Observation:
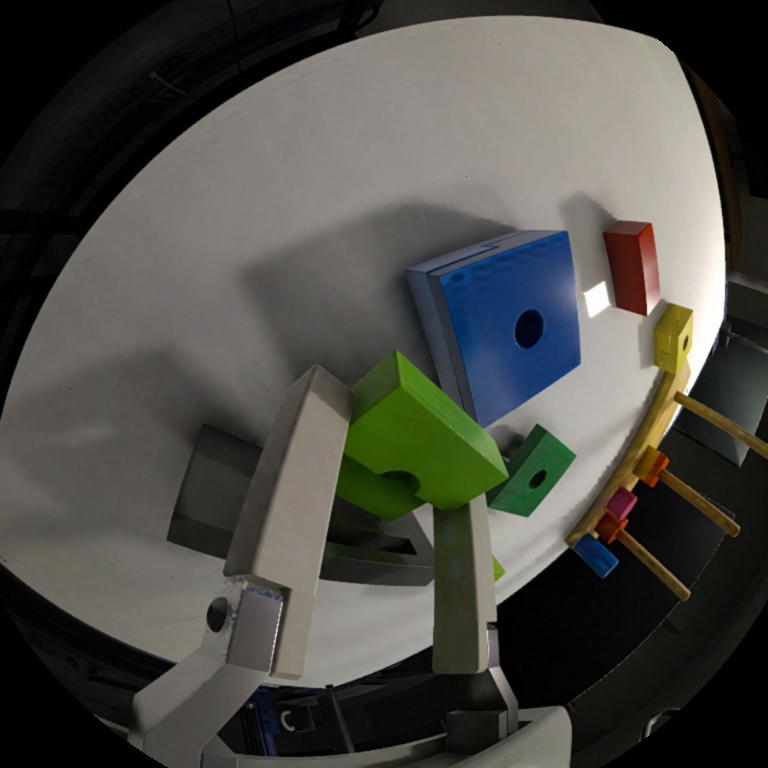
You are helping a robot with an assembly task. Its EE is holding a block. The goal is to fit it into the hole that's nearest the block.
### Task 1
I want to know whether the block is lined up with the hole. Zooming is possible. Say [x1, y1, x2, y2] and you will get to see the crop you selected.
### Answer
[170, 260, 520, 610]
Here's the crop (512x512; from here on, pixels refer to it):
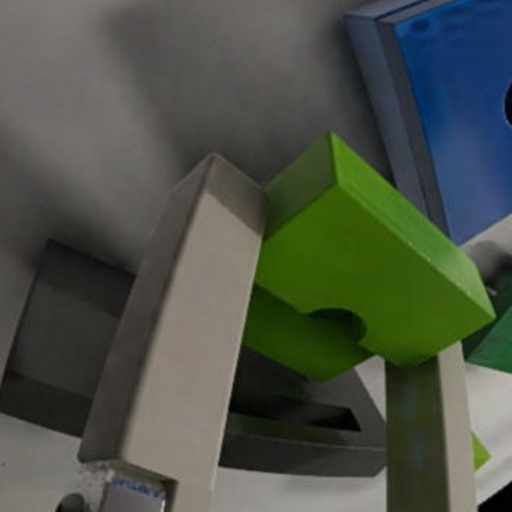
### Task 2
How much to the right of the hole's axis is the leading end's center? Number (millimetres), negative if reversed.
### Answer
-18.4
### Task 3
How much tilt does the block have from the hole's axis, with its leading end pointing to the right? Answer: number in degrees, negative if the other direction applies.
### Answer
-17
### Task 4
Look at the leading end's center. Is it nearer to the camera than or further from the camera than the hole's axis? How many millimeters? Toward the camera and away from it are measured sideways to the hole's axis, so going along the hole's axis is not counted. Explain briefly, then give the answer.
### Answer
Leading end at (251,335), hole at (277,407)
Gap along the axis ≈ 8.3 mm
Pushed straight in, it lands at (238,354)
Its miss has a component of 19.8 px further from the camera
Scale that way ≈ 1.91 px/mm
Offset = 19.8 / 1.91 = 10.4 mm
So: 10.4 mm further
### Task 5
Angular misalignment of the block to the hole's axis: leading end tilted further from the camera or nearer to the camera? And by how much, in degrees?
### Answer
11 degrees further
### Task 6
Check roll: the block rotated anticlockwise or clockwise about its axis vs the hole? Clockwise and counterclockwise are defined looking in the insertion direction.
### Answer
Clockwise
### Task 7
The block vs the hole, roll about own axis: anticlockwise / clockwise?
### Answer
Clockwise
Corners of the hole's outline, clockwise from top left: (176,369), (350,408), (362,432), (179,400)
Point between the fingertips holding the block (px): (337,271)
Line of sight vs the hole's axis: 54 degrees
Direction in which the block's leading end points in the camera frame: [-0.70, 0.60, 0.38]
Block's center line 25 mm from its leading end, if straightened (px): (297,270)
